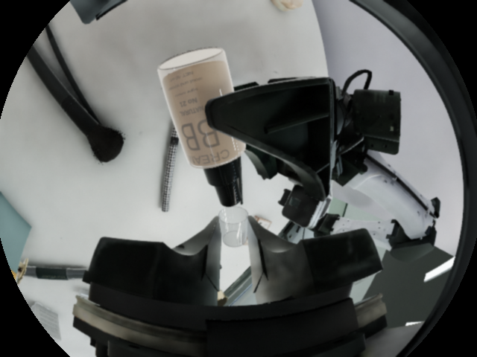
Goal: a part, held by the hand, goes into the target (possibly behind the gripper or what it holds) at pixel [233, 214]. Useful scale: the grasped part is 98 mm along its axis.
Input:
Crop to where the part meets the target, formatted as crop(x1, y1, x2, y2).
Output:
crop(150, 110, 290, 250)
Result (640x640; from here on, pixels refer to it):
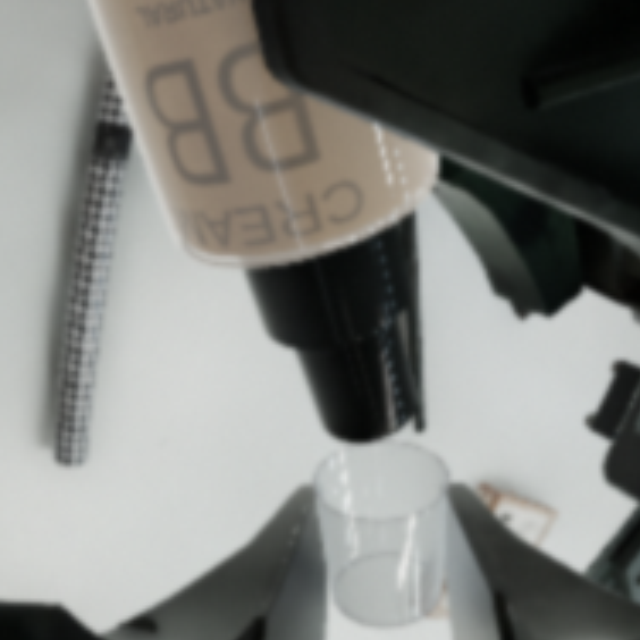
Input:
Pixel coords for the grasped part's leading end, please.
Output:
(370, 412)
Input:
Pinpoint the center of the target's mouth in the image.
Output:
(381, 477)
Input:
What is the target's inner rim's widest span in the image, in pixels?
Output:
130
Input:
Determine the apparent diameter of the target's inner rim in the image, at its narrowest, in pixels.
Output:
77
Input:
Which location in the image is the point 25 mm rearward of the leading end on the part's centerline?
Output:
(329, 280)
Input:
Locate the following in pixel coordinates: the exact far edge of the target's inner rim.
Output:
(379, 441)
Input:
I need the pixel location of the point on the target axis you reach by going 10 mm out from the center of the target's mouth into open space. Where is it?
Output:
(378, 426)
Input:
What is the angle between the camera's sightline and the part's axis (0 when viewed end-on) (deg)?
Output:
51.8
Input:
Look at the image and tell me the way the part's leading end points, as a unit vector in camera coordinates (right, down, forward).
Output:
[0.21, 0.82, 0.53]
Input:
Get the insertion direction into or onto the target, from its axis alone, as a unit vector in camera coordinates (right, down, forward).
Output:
[0.02, 0.91, 0.41]
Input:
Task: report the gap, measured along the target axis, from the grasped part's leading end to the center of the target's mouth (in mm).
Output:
11
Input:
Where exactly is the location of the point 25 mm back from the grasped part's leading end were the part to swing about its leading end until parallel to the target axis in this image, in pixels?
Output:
(363, 266)
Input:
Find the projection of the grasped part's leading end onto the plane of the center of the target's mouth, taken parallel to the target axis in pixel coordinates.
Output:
(373, 468)
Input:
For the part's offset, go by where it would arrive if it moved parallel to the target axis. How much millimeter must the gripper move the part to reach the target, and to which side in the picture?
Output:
1 mm to the right
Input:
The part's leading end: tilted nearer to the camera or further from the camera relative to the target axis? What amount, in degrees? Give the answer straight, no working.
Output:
7.7° further
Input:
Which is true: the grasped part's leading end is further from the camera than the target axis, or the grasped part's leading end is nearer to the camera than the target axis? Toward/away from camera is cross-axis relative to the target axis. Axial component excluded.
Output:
Further
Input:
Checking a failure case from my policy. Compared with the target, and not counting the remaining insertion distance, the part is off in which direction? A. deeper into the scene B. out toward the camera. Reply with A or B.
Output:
A
